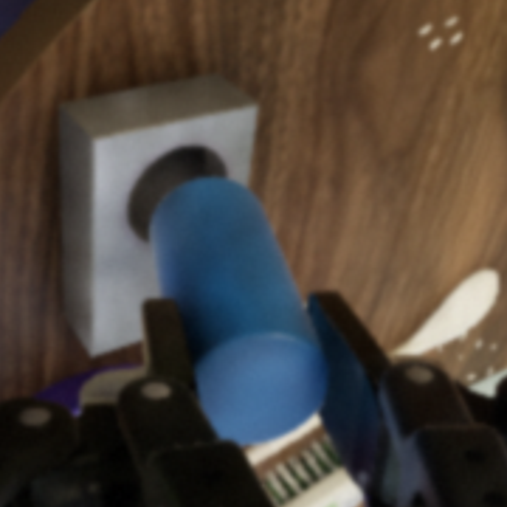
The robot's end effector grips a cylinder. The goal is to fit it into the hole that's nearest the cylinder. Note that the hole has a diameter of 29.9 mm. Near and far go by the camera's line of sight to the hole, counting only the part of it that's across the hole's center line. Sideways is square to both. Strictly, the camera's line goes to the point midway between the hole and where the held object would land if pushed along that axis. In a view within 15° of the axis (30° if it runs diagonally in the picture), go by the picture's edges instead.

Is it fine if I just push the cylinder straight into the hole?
Not yet. Tilt the cylinder's tail end 14.4° right and 18.2° away from the camera, pivoting on its leading end. Then push it straight in.
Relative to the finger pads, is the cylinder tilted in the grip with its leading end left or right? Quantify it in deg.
1.5° left
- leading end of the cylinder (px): [207, 227]
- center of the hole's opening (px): [178, 196]
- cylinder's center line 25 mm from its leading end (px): [225, 286]
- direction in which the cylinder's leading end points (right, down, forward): [-0.06, -0.61, 0.79]
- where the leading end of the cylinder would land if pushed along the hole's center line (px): [178, 197]
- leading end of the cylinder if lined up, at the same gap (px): [208, 226]
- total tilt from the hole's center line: 23.0°
